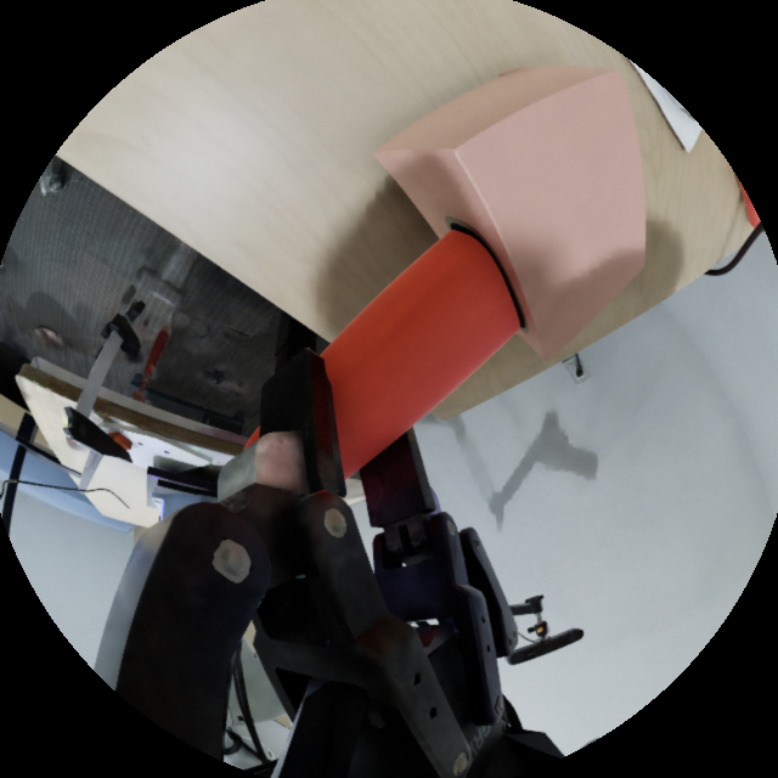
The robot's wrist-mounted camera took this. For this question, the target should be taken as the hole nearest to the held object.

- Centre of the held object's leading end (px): [489, 284]
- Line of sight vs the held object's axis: 72°
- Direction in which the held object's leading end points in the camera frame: [0.72, -0.67, -0.19]
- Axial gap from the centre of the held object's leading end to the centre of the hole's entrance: 2 mm
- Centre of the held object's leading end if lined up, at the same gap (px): [486, 284]
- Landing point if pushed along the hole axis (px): [494, 279]

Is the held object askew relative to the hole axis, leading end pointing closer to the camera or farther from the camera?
Farther

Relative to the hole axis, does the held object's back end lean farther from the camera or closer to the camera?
Closer

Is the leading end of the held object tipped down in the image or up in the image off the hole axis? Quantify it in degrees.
Up, 2°

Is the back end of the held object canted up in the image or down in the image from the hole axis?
Down
